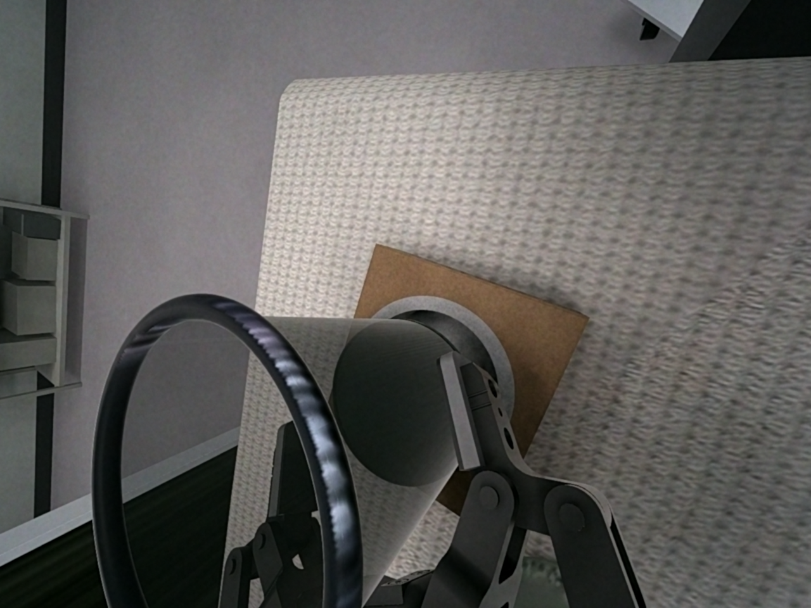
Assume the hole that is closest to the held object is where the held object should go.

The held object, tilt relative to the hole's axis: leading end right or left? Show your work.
Leading end at (399, 398)
50 mm back along its center line: (331, 430)
If it were straight, that would be at (336, 445)
The difference has a component of 5.8 px left
At about 2.34 px/mm, that's 5.8 / 2.34 = 2.5 mm
Its back end leans asin(2.5 / 50) = 3° that way, so its leading end points right
So: right
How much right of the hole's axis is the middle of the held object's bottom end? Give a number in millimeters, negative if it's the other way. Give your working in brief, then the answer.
Leading end at (399, 398), hole at (423, 381)
Gap along the axis ≈ 24.0 mm
Pushed straight in, it lands at (417, 384)
Its miss has a component of 6.1 px left
Scale that way ≈ 1.62 px/mm
Offset = 6.1 / 1.62 = 3.8 mm
So: -3.8
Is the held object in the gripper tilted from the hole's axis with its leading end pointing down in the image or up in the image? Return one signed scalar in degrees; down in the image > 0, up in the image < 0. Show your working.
Leading end at (399, 398)
50 mm back along its center line: (331, 430)
If it were straight, that would be at (336, 445)
The difference has a component of 12.8 px up in the image
At about 2.75 px/mm, that's 12.8 / 2.75 = 4.7 mm
Its back end leans asin(4.7 / 50) = 5° that way, so its leading end points down in the image
So: +5
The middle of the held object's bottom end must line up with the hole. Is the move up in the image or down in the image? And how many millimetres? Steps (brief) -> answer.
Leading end at (399, 398), hole at (423, 381)
Gap along the axis ≈ 24.0 mm
Pushed straight in, it lands at (417, 384)
Its miss has a component of 3.4 px down in the image
Scale that way ≈ 1.7 px/mm
Offset = 3.4 / 1.7 = 2.0 mm
So: 2.0 mm up
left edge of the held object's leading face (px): (337, 386)
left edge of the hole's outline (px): (362, 373)
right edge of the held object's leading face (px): (478, 413)
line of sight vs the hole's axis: 27°
